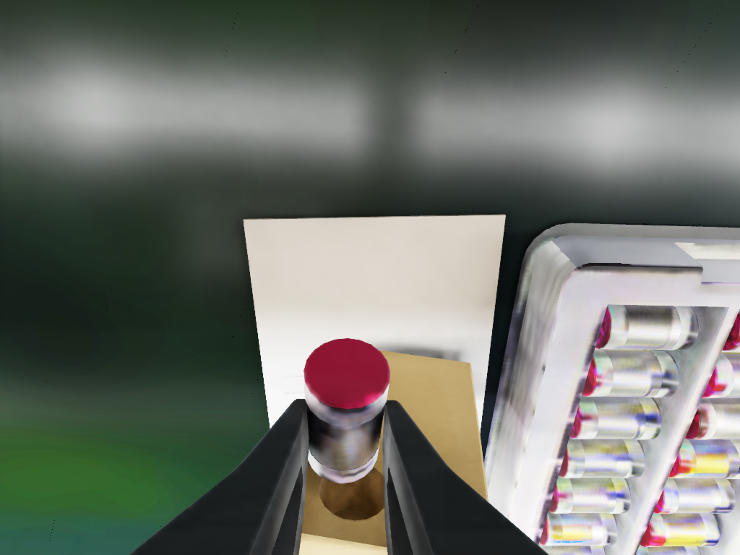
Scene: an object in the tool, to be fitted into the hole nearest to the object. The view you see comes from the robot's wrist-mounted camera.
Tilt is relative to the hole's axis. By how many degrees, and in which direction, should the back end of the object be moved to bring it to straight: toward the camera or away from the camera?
16°, away from the camera

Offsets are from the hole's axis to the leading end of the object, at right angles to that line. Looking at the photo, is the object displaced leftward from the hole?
Yes
